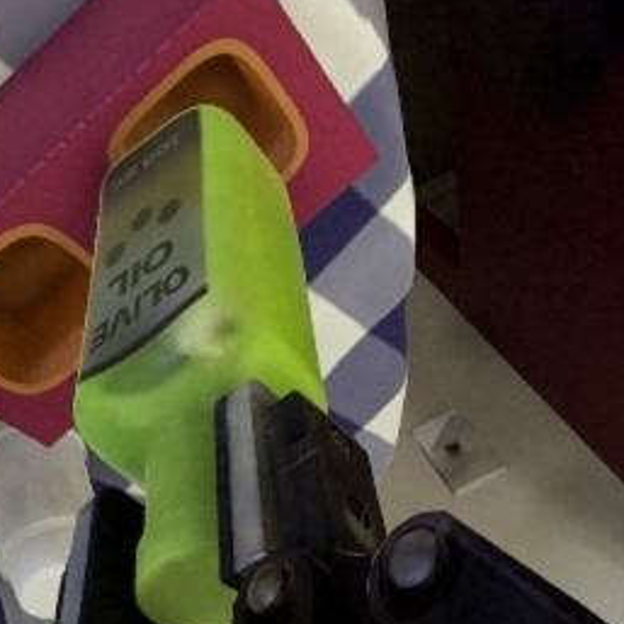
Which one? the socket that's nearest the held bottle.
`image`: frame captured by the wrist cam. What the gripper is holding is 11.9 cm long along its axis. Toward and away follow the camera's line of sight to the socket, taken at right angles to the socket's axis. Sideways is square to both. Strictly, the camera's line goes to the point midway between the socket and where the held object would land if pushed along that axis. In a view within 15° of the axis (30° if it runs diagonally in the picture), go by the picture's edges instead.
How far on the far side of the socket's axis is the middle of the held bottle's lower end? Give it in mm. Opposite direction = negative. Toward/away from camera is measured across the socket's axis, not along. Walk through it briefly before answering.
Leading end at (196, 193), socket at (213, 149)
Gap along the axis ≈ 11.3 mm
Pushed straight in, it lands at (183, 173)
Its miss has a component of 0.8 px away from the camera
Scale that way ≈ 3.45 px/mm
Offset = 0.8 / 3.45 = 0.2 mm
Answer: 0.2
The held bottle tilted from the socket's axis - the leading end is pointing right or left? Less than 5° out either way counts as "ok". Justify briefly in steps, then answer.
Leading end at (196, 193)
50 mm back along its center line: (208, 311)
If it were straight, that would be at (269, 299)
The difference has a component of 55.7 px left
At about 4.78 px/mm, that's 55.7 / 4.78 = 11.7 mm
Its back end leans asin(11.7 / 50) = 14° that way, so its leading end points right
Answer: Right
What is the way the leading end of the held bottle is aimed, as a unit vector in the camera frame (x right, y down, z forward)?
[-0.12, -0.68, 0.72]
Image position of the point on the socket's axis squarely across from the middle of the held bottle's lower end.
(227, 168)
